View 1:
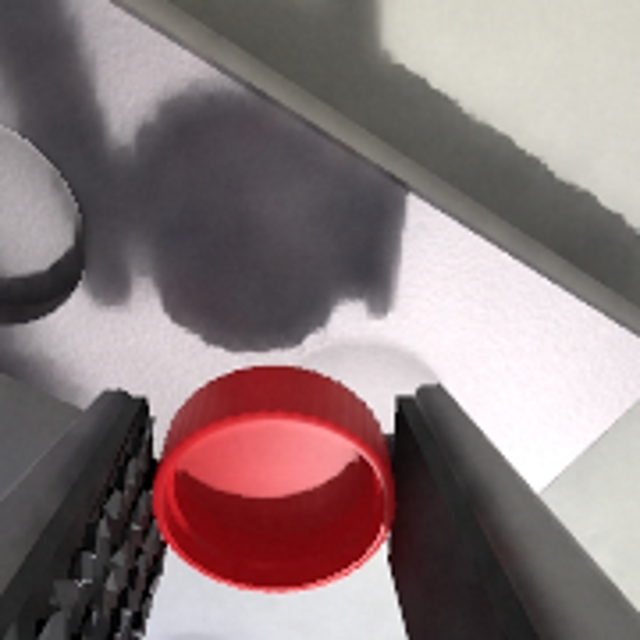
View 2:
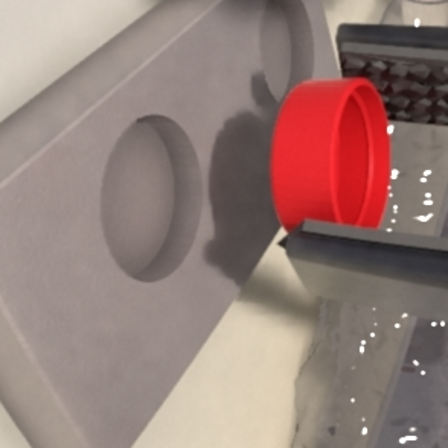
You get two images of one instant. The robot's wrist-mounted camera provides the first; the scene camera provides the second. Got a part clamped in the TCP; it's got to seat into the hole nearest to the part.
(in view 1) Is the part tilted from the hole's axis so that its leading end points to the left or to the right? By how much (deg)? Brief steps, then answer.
Leading end at [275, 456]
10 mm back along its center line: [274, 504]
If it were straight, that would be at [272, 505]
The difference has a component of 1.1 px to the right
At about 7.89 px/mm, that's 1.1 / 7.89 = 0.1 mm
Its back end leans asin(0.1 / 10) = 1° that way, so its leading end points to the left
So: Left, 1°
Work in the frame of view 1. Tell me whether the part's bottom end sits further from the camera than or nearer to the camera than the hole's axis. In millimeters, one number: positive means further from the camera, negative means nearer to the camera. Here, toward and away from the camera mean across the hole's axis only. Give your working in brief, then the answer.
View 1: leading end at [275, 456], hole at [354, 418]
View 2: leading end at [305, 162], hole at [156, 198]
Let g be the gap along the axis, d the offset away from view 1's camera, and s the offset to the right in view 1
s ≈ -12.1 mm
In view 1 it looks 4.3 mm out along the axis: 0.57 g + 0.82 d + 0.07 s = 4.3
In view 2 it looks 26.7 mm out along the axis: 0.81 g - 0.56 d - 0.2 s = 26.7
Solving: g = 23.2 mm, d = -9.8 mm
So: -9.8
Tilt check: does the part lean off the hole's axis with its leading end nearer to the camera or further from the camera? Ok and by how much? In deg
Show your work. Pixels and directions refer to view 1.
Leading end at [275, 456]
10 mm back along its center line: [274, 504]
If it were straight, that would be at [272, 505]
The difference has a component of 0.4 px nearer to the camera
At about 5.91 px/mm, that's 0.4 / 5.91 = 0.1 mm
Its back end leans asin(0.1 / 10) = 1° that way, so its leading end points further from the camera
So: Further, 1°
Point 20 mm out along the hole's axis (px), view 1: [361, 494]
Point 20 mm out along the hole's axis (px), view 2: [252, 203]
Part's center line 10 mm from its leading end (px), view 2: [356, 163]
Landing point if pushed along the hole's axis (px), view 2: [199, 161]
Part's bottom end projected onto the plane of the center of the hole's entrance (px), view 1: [280, 369]
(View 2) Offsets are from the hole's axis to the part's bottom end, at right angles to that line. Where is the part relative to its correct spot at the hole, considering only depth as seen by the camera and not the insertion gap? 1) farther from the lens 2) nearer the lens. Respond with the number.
1
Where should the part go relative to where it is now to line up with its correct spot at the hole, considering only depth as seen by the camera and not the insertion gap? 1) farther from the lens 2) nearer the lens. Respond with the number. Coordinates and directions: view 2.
2
